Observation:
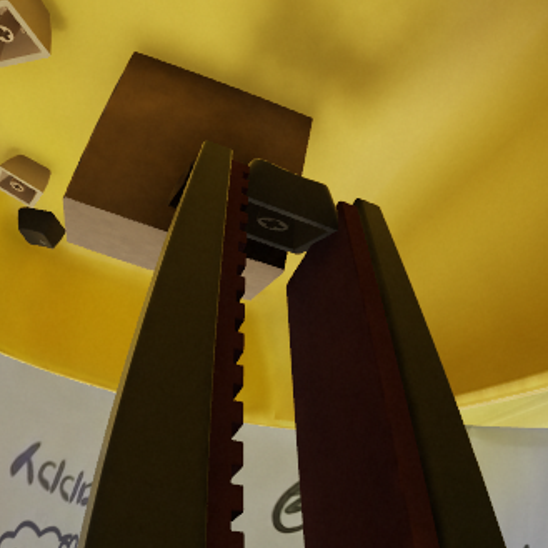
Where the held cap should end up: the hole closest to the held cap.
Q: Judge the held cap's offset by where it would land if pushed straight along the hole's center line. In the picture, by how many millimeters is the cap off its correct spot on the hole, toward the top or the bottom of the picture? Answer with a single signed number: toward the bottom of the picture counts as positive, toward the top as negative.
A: +5 mm
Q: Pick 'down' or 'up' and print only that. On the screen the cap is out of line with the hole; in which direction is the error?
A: down
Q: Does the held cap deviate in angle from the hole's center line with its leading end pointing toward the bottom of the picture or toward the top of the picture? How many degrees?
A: Up, 10 degrees
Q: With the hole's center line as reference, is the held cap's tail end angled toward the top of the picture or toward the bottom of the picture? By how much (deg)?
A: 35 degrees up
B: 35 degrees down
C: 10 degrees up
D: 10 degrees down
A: D
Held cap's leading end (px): (260,216)
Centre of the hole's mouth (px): (222,195)
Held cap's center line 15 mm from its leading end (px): (290,194)
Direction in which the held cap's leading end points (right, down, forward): [-0.40, 0.22, 0.89]
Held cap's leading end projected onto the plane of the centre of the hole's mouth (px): (254,224)
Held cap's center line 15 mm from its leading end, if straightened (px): (290,178)
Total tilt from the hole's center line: 10 degrees
